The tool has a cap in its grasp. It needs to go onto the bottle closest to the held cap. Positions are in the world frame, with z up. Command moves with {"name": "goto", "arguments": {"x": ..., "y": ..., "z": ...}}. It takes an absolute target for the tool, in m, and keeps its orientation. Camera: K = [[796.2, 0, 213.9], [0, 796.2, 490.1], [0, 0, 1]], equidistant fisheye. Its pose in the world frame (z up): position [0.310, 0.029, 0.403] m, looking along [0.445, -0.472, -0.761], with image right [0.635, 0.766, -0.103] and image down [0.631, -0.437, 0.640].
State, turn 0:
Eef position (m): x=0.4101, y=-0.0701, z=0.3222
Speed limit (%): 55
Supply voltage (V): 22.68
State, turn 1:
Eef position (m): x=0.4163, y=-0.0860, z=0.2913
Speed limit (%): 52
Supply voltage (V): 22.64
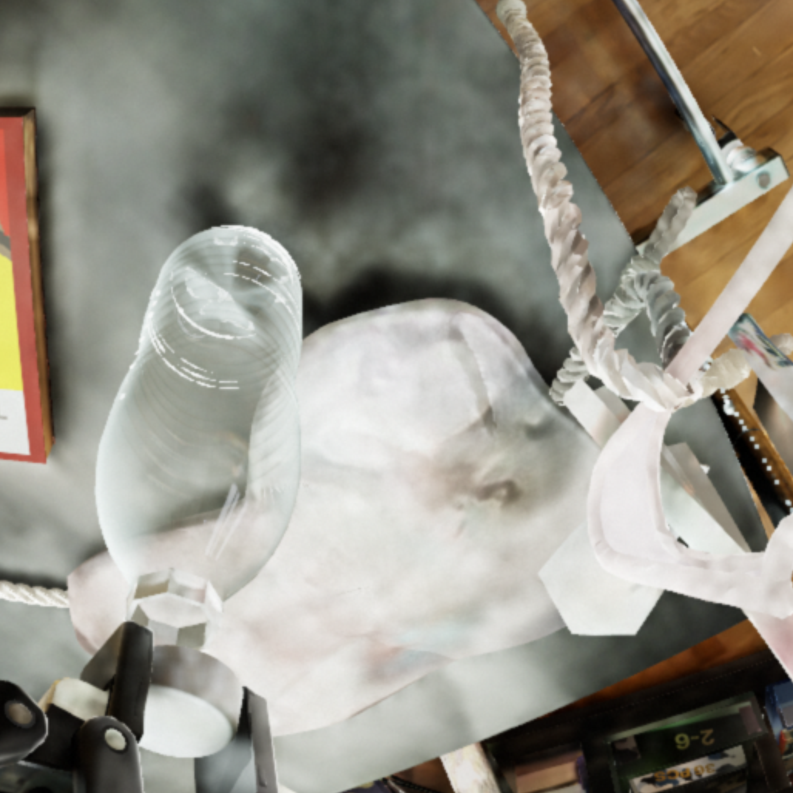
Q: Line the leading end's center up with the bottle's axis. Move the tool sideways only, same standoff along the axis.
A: {"name": "goto", "arguments": {"x": 0.4141, "y": -0.0906, "z": 0.2913}}
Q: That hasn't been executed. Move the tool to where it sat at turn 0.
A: {"name": "goto", "arguments": {"x": 0.4101, "y": -0.0701, "z": 0.3222}}
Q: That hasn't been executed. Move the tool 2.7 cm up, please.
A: {"name": "goto", "arguments": {"x": 0.4163, "y": -0.0860, "z": 0.3183}}
